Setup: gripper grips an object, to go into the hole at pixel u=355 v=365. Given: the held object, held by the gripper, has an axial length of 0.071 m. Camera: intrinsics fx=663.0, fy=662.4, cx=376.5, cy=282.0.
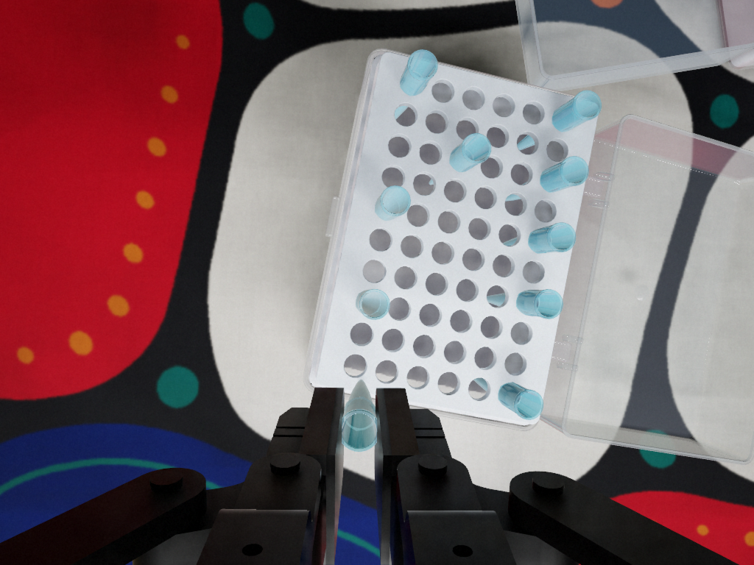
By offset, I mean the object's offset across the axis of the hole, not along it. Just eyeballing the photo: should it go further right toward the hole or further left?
It should go further left.
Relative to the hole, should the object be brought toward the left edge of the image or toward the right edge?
It should be brought toward the left edge.
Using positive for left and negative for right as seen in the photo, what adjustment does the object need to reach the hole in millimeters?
+1.8 mm
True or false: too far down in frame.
True
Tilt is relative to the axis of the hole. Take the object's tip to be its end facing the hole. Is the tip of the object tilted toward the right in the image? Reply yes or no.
yes
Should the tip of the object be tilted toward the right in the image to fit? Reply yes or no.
no
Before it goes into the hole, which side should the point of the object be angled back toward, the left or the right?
It should be angled back toward the left.
